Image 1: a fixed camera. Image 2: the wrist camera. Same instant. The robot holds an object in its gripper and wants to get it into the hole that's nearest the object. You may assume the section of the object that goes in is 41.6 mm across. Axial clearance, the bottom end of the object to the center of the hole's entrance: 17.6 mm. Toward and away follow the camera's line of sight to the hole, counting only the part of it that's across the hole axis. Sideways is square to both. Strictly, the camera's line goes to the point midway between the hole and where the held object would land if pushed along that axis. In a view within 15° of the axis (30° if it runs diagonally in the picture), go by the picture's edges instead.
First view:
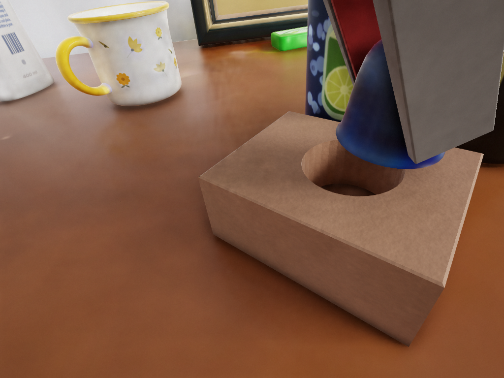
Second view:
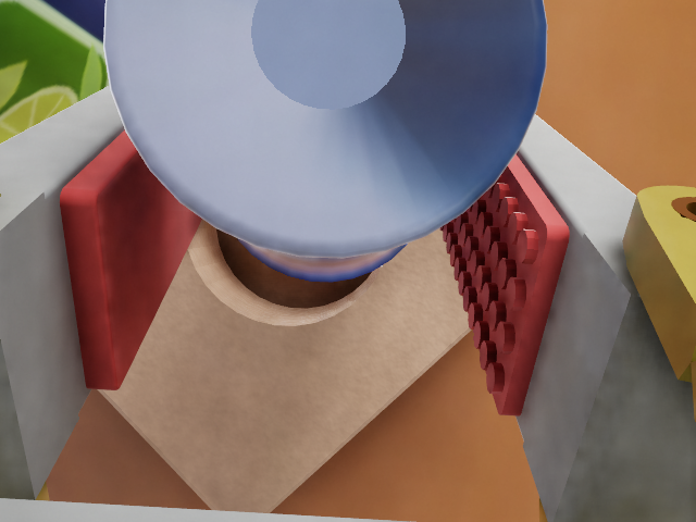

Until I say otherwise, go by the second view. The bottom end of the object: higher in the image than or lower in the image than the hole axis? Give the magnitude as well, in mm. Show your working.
Leading end at (324,173), hole at (287,222)
Gap along the axis ≈ 17.6 mm
Pushed straight in, it lands at (330,179)
Its miss has a component of 42.3 px up in the image
Scale that way ≈ 4.56 px/mm
Offset = 42.3 / 4.56 = 9.3 mm
Final answer: 9.3 mm higher
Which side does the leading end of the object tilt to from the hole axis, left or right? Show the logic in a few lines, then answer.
Leading end at (324,173)
50 mm back along its center line: (326,105)
If it were straight, that would be at (295,136)
The difference has a component of 30.9 px right
At about 8.86 px/mm, that's 30.9 / 8.86 = 3.5 mm
Its rear end leans asin(3.5 / 50) = 4° that way, so its leading end points left
Final answer: left
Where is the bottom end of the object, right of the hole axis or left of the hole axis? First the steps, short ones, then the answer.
Leading end at (324,173), hole at (287,222)
Gap along the axis ≈ 17.6 mm
Pushed straight in, it lands at (330,179)
Its miss has a component of 42.5 px right
Scale that way ≈ 4.54 px/mm
Offset = 42.5 / 4.54 = 9.4 mm
Final answer: right
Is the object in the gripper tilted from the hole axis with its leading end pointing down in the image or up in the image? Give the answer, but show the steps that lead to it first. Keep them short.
Leading end at (324,173)
50 mm back along its center line: (326,105)
If it were straight, that would be at (295,136)
The difference has a component of 30.7 px up in the image
At about 8.97 px/mm, that's 30.7 / 8.97 = 3.4 mm
Its rear end leans asin(3.4 / 50) = 4° that way, so its leading end points down in the image
Final answer: down
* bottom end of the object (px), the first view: (388,137)
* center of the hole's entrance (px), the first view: (351,164)
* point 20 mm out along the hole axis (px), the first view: (356,125)
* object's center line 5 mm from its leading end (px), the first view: (391,126)
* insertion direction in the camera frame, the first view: [0.09, 0.77, 0.63]
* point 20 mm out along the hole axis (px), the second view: (274,221)
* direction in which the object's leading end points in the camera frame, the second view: [-0.04, 0.01, 1.00]
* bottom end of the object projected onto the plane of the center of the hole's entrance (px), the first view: (379,172)
